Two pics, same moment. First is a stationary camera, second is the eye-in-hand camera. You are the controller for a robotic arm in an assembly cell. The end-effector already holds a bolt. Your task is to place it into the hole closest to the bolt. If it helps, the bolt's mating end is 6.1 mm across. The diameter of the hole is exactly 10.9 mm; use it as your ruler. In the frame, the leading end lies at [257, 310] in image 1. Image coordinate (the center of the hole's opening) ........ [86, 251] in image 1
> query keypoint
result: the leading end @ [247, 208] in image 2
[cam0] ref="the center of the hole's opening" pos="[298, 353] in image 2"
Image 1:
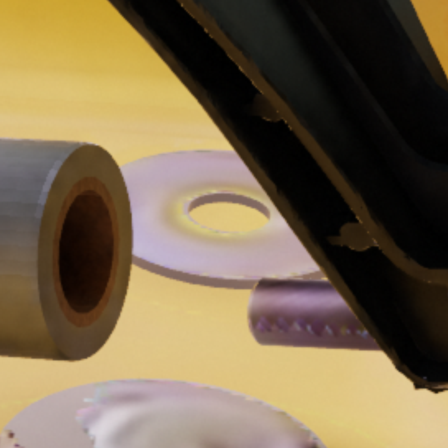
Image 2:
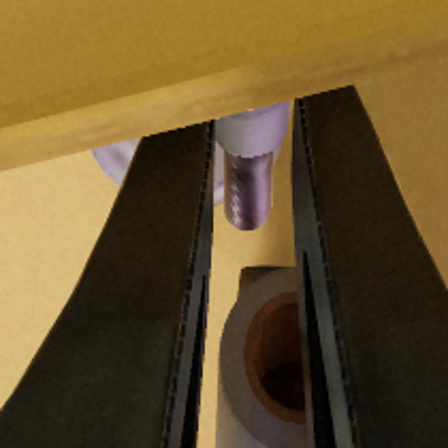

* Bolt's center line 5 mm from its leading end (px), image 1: [309, 313]
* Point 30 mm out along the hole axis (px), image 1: [401, 271]
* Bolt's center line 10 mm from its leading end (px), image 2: [248, 154]
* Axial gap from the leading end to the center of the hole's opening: 12.3 mm
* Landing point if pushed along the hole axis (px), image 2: [244, 269]
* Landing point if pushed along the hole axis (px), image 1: [134, 302]

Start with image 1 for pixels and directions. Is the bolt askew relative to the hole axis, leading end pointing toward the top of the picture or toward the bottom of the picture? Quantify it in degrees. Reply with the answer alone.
1° down

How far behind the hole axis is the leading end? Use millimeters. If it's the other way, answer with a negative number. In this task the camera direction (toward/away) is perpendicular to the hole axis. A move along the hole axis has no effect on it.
10.6

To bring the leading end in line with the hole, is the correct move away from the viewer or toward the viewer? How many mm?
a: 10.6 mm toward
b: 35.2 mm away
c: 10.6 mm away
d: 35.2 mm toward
a

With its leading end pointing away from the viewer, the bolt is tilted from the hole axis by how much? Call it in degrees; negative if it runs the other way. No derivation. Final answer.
-1
